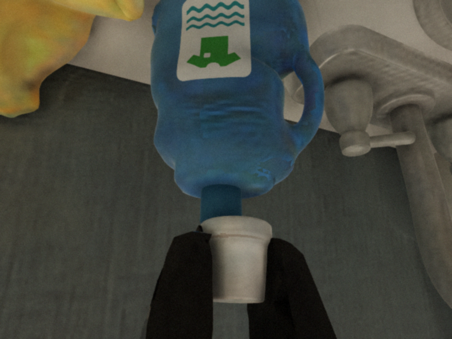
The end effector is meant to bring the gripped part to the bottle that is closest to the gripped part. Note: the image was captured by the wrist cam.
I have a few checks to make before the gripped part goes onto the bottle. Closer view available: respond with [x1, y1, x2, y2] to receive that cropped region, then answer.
[150, 170, 290, 310]
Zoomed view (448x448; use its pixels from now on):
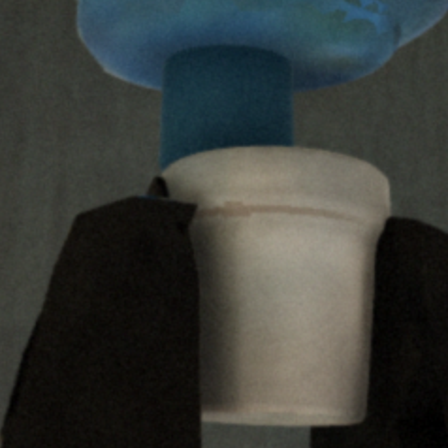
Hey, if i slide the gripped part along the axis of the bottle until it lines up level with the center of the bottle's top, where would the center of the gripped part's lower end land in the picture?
(274, 165)
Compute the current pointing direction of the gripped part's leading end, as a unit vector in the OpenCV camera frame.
[0.03, -0.89, 0.46]
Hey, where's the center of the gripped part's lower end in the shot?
(274, 180)
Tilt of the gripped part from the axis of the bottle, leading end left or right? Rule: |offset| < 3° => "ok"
ok
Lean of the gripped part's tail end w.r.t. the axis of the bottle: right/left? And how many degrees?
left, 1.0°
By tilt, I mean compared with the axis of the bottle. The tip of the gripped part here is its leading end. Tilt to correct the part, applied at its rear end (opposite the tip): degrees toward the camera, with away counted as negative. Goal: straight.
-3.6°
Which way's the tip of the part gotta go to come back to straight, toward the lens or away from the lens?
Toward
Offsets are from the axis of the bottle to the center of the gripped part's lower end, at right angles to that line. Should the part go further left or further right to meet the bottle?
left
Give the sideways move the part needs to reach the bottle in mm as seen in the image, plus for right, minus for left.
-5.3 mm
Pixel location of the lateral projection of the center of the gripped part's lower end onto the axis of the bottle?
(226, 185)
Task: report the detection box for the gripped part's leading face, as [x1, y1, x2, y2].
[160, 144, 389, 210]
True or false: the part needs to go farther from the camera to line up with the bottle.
True
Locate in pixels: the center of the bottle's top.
(226, 170)
